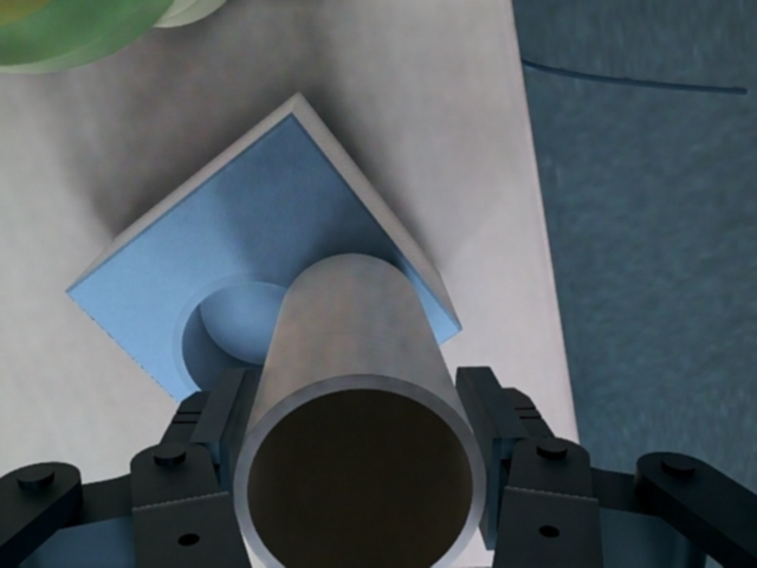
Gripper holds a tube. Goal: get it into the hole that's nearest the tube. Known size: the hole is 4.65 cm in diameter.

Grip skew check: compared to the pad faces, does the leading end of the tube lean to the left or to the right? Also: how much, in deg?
0°
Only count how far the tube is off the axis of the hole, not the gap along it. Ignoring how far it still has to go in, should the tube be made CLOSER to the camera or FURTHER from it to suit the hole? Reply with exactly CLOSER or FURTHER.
FURTHER
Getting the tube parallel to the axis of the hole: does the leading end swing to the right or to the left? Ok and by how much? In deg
left, 1°
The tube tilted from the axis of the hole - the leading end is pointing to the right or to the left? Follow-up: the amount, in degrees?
right, 1°
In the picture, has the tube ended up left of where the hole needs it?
No
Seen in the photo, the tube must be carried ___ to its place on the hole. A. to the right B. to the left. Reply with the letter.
B
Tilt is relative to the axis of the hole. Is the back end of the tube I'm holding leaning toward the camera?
Yes.
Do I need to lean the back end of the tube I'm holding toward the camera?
No.
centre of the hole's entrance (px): (256, 349)
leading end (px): (351, 324)
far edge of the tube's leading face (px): (345, 391)
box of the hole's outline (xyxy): [182, 281, 329, 412]
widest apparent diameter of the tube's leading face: 145 px
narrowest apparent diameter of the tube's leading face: 137 px
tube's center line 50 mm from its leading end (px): (355, 387)
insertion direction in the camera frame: [-0.06, -0.36, 0.93]
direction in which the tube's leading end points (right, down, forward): [-0.05, -0.25, 0.97]
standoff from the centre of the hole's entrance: 5.0 mm
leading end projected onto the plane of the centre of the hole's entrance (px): (351, 317)
